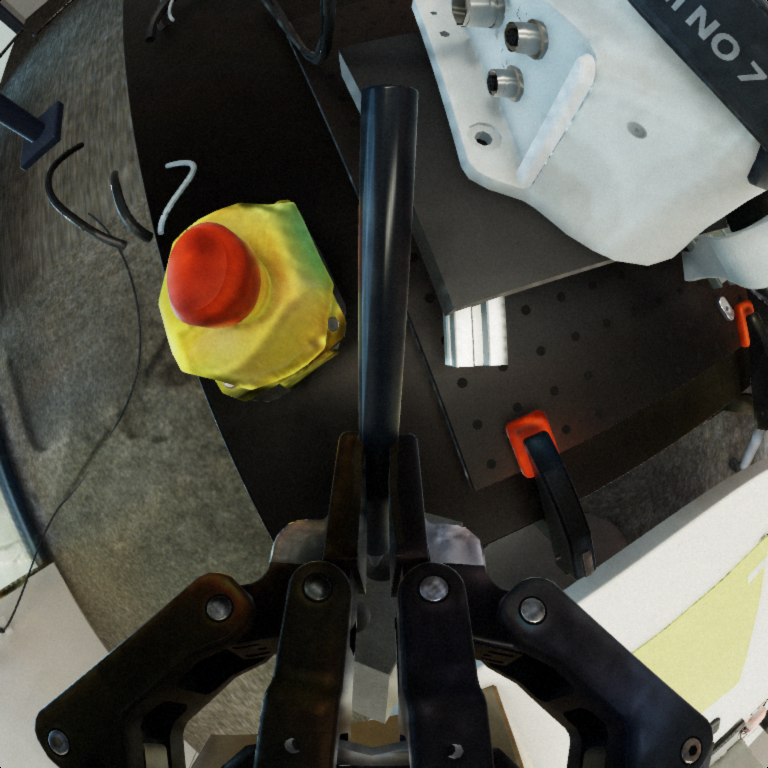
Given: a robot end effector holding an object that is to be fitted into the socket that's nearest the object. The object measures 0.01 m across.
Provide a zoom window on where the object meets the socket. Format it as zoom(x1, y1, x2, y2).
zoom(320, 500, 440, 620)
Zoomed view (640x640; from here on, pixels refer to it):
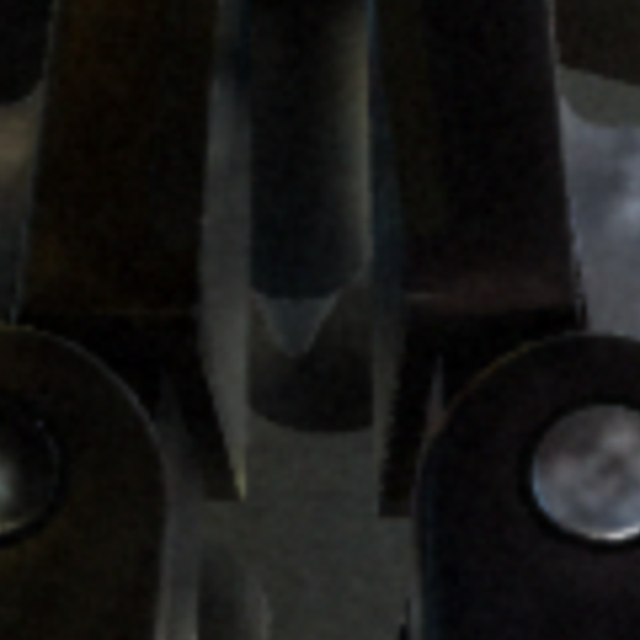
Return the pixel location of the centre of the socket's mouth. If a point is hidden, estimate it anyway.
[326, 354]
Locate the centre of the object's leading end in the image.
[293, 344]
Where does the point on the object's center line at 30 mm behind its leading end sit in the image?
[300, 105]
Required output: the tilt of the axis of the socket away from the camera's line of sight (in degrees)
41 deg
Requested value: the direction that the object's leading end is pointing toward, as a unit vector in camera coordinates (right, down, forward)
[-0.03, 0.84, 0.55]
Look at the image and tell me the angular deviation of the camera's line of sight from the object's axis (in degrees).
29 deg
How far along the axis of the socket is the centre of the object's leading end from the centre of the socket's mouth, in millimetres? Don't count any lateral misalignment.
3.1 mm
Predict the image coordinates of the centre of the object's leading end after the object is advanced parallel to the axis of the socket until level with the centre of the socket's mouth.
[293, 372]
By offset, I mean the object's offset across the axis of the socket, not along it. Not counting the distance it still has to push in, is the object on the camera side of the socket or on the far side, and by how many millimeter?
On the camera side, 1.8 mm.
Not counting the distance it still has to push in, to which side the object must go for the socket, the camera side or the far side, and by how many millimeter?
To the far side, 1.8 mm.
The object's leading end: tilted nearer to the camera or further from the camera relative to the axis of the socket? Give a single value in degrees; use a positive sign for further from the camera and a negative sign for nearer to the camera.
12
